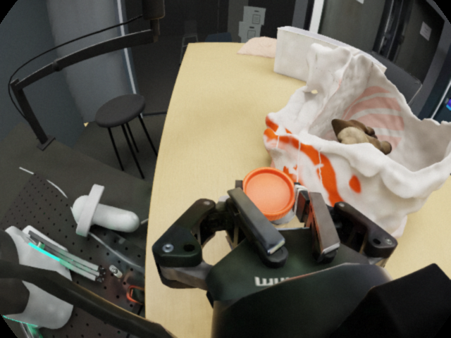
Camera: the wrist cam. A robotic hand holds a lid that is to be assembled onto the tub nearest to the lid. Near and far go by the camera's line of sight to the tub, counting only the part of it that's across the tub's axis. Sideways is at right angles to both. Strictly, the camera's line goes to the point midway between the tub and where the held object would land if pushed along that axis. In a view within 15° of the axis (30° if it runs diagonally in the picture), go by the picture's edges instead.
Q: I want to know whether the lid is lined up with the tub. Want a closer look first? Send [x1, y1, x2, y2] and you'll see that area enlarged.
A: [220, 140, 340, 260]
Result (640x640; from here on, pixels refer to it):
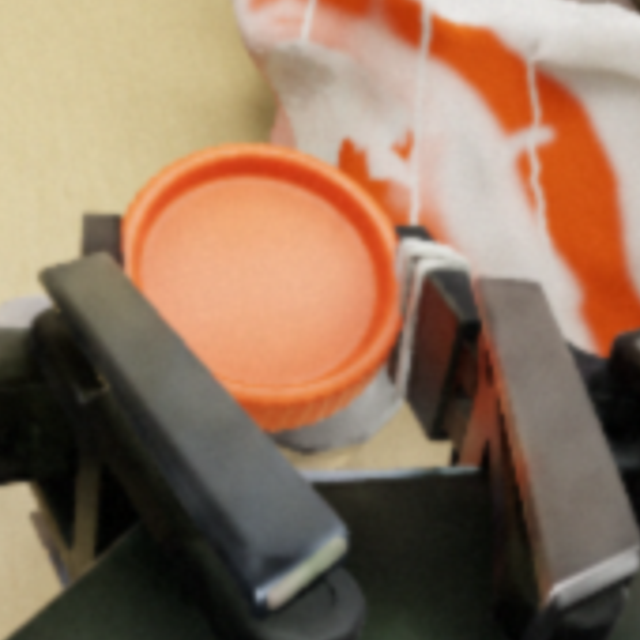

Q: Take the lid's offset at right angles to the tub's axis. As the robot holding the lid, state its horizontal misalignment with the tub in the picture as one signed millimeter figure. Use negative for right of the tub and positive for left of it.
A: +11.9 mm

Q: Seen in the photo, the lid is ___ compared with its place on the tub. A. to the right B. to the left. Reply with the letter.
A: B

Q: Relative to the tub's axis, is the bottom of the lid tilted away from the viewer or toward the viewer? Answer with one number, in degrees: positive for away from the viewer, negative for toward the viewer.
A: 5

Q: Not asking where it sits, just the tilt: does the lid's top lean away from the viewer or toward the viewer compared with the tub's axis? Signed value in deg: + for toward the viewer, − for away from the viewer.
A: 5
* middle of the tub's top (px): [301, 345]
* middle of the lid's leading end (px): [254, 292]
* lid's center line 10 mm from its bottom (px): [265, 263]
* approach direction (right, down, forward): [-0.04, 0.65, 0.76]
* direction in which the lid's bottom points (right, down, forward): [0.01, 0.59, 0.81]
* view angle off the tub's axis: 34 degrees
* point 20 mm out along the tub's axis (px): [331, 288]
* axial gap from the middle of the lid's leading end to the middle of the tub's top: 17.4 mm
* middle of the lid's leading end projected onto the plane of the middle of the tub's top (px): [233, 341]
